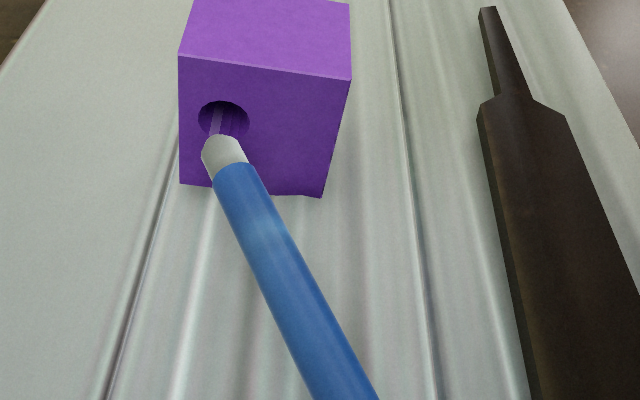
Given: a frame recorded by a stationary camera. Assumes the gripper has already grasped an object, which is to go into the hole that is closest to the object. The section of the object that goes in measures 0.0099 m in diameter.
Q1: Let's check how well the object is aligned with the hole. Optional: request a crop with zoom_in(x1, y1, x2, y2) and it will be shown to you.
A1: zoom_in(50, 40, 320, 310)
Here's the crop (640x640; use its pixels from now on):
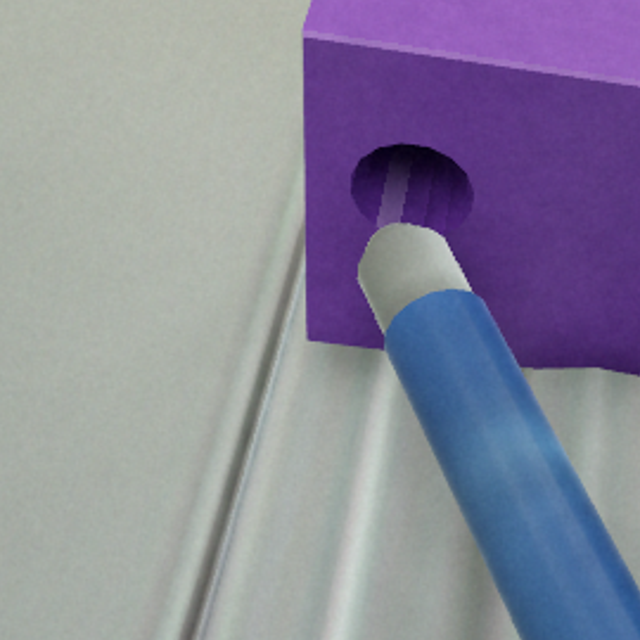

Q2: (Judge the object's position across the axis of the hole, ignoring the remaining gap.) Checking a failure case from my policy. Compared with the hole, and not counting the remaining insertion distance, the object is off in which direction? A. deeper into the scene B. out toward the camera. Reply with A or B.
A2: B

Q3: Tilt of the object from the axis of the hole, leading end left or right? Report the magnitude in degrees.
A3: Left, 26.5°

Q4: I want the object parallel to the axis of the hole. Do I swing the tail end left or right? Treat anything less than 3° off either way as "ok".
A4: Left
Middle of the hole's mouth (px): [412, 192]
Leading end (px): [393, 242]
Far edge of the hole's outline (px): [403, 237]
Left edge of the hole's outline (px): [349, 179]
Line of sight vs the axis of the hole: 41.0°
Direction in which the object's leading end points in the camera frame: [-0.43, -0.71, 0.56]
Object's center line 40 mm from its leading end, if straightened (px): [322, 596]
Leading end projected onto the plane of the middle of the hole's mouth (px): [409, 159]
